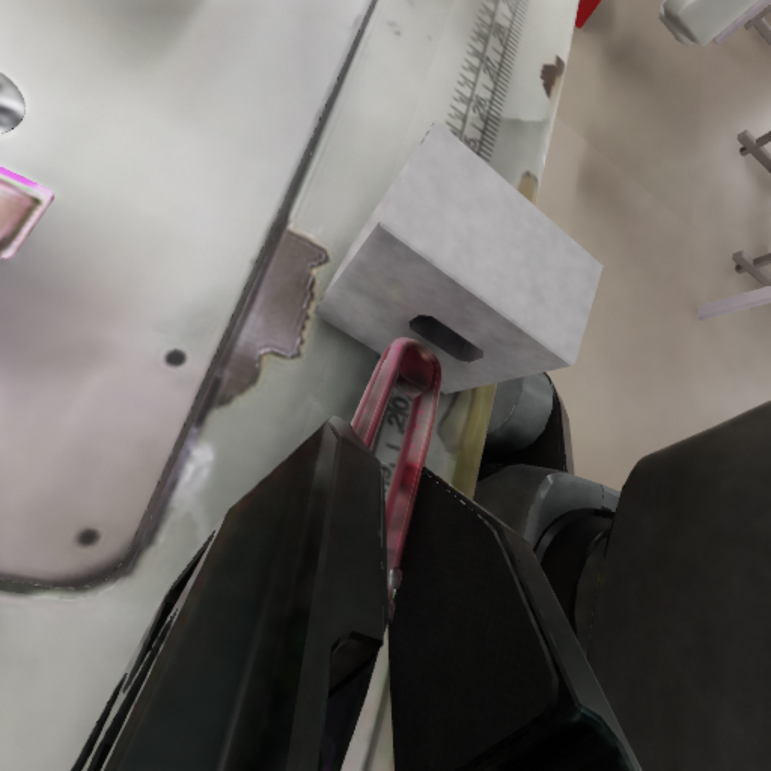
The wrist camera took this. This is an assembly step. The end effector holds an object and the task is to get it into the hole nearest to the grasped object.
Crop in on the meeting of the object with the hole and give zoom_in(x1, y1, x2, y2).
zoom_in(220, 210, 490, 480)
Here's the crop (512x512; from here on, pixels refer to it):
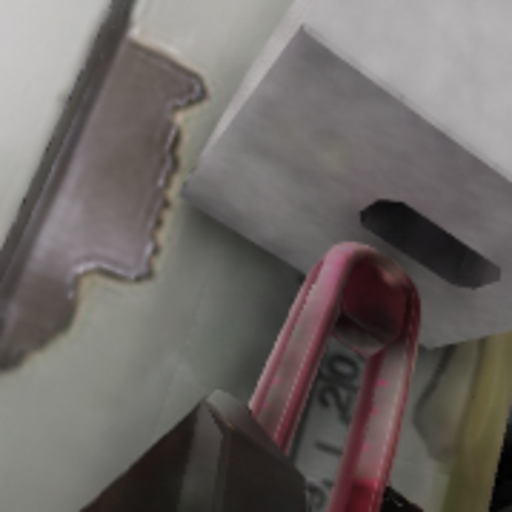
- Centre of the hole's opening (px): (429, 246)
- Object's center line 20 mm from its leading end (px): (348, 355)
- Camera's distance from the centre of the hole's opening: 11.2 cm
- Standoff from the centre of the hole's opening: 4.0 mm
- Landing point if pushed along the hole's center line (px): (386, 244)

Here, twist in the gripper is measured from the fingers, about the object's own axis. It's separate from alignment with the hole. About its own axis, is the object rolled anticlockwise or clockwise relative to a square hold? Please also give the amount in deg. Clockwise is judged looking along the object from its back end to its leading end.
Clockwise, 1°

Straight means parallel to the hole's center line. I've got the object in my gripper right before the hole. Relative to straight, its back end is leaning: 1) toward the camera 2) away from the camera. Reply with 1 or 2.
1

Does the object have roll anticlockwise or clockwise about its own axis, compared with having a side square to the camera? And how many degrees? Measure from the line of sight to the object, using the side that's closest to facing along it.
Clockwise, 25°

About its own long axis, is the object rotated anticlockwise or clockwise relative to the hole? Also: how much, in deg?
Clockwise, 1°

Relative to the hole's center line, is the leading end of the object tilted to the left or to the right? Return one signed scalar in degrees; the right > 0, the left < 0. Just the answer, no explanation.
-5

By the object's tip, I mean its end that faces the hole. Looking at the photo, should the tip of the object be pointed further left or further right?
It should be pointed further right.

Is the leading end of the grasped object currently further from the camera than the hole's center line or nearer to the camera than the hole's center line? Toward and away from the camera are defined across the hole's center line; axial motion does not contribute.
Further

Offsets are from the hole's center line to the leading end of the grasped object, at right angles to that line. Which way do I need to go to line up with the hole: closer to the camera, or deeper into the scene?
Closer to the camera.
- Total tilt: 24°
